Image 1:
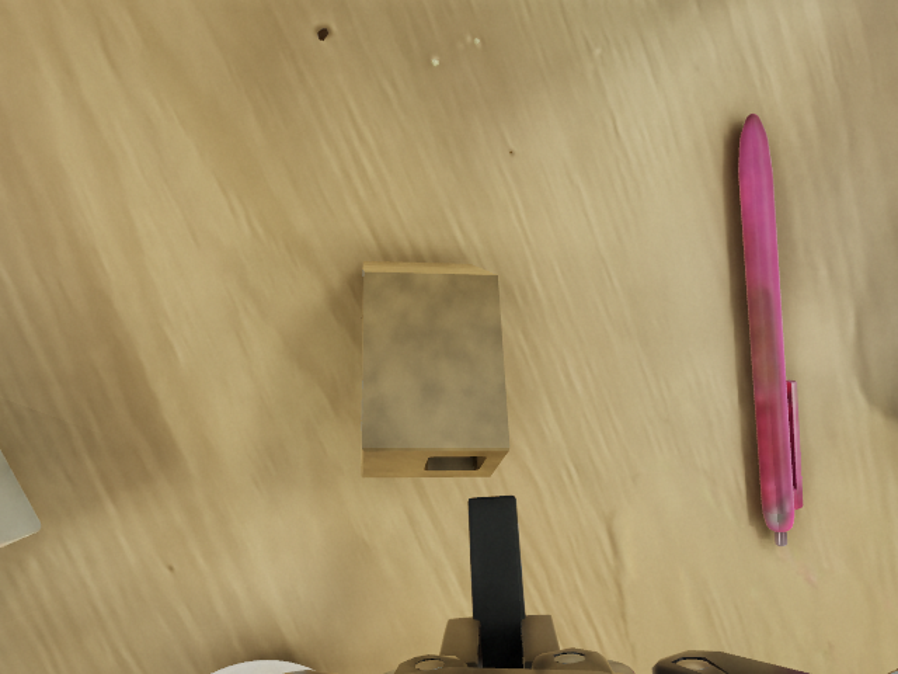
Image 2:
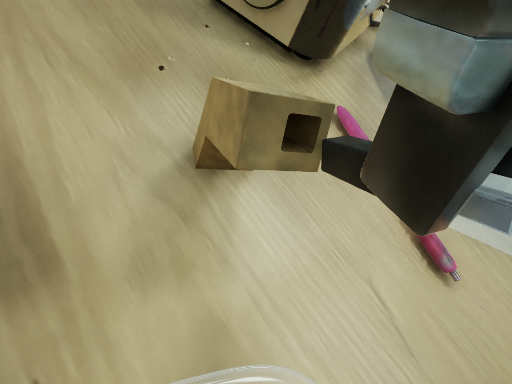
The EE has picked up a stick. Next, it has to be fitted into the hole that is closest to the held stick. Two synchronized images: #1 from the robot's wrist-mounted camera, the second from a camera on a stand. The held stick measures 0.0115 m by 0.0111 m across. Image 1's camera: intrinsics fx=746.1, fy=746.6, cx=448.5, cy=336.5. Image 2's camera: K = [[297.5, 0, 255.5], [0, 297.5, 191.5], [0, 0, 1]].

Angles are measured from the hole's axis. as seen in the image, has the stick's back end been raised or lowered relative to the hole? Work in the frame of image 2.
it's been raised.
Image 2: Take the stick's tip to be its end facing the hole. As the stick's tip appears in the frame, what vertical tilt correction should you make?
Tip tilted up
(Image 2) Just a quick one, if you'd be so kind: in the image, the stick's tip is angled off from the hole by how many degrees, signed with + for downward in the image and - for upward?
+5°
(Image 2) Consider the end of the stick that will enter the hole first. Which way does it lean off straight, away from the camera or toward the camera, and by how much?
Away from the camera, 2°
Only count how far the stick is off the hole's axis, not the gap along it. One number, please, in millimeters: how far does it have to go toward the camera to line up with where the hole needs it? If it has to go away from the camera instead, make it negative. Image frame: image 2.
+9.8 mm
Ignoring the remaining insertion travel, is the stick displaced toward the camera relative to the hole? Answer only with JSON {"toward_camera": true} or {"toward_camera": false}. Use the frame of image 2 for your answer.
{"toward_camera": false}
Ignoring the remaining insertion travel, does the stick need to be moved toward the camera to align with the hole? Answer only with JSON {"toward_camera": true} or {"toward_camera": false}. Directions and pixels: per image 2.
{"toward_camera": true}
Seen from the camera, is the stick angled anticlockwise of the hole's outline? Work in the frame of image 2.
Yes
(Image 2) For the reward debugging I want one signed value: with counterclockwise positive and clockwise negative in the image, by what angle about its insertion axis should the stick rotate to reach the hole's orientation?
-12°
